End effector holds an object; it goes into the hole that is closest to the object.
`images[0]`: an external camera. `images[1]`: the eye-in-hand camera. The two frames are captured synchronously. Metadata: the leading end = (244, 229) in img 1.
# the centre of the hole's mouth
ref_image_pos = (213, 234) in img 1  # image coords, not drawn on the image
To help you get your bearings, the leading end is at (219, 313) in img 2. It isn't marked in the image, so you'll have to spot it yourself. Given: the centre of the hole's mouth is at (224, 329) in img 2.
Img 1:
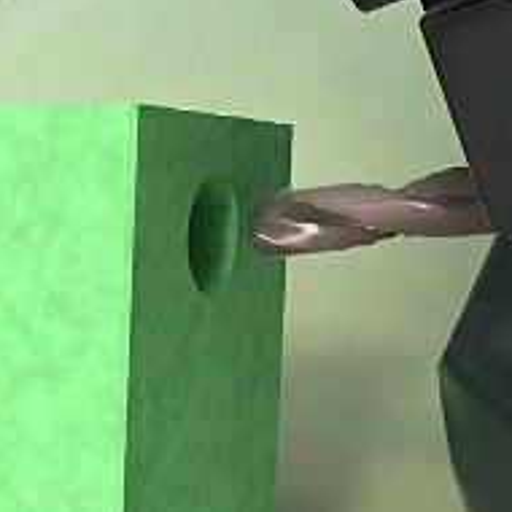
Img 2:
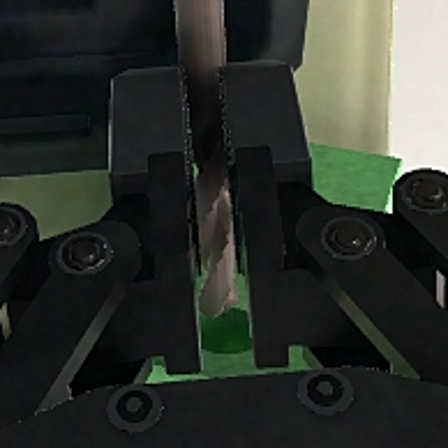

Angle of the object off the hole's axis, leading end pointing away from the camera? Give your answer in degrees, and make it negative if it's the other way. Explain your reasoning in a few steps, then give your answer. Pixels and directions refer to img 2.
If it were straight, the object would be seen about 57° from end-on
It's seen about 49° from end-on
Its tail end leans 57 - 49 = 8° closer to the camera, so its leading end points farther from the camera
Answer: 8
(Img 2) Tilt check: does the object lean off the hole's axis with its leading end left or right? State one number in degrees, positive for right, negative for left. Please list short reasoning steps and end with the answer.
Leading end at (219, 313)
30 mm back along its center line: (205, 115)
If it were straight, that would be at (230, 97)
The difference has a component of 22.8 px left
At about 8.2 px/mm, that's 22.8 / 8.2 = 2.8 mm
Its tail end leans asin(2.8 / 30) = 5° that way, so its leading end points right
Answer: 5
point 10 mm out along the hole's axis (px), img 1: (328, 239)
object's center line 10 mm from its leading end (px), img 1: (363, 214)
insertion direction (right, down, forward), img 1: [-0.81, -0.07, 0.59]
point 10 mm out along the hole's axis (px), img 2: (227, 260)
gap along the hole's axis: 2.5 mm
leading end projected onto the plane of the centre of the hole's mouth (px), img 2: (218, 330)
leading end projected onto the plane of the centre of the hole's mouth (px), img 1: (217, 228)
